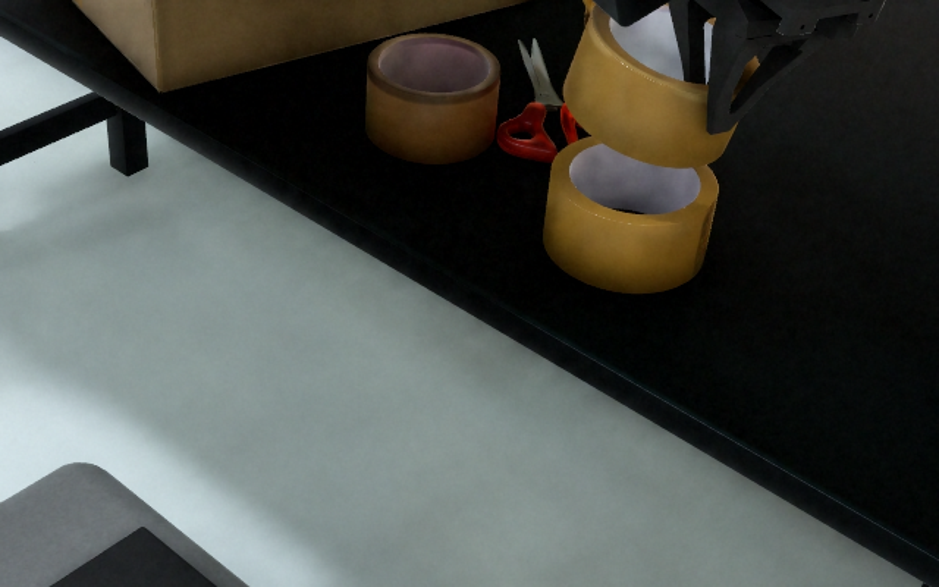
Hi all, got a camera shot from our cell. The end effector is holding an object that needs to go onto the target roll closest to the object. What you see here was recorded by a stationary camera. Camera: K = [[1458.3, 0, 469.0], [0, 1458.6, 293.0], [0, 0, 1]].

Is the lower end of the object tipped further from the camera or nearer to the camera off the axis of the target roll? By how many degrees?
Further, 1 degree
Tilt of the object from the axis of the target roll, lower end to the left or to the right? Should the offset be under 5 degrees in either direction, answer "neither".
Left
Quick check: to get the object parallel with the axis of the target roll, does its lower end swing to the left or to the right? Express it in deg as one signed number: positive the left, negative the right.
-12
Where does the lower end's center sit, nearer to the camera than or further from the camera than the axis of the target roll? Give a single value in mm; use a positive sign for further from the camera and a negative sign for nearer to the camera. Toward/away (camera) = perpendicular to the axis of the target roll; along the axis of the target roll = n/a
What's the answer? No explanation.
-0.5
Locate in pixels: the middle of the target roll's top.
(634, 177)
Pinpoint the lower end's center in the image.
(645, 114)
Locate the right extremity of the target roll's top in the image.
(719, 190)
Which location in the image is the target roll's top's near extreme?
(626, 224)
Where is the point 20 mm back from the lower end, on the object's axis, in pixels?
(657, 84)
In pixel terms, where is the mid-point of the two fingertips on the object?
(708, 123)
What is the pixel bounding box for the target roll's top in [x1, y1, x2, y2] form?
[550, 132, 718, 225]
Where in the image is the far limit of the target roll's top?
(642, 134)
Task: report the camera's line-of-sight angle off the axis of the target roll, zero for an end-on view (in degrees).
58 degrees
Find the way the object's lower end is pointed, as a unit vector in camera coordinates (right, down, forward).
[-0.27, 0.72, 0.64]
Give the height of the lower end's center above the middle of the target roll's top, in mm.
41.4 mm
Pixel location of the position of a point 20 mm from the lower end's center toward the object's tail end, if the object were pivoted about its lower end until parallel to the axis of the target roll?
(650, 82)
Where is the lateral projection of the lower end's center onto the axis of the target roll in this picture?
(645, 113)
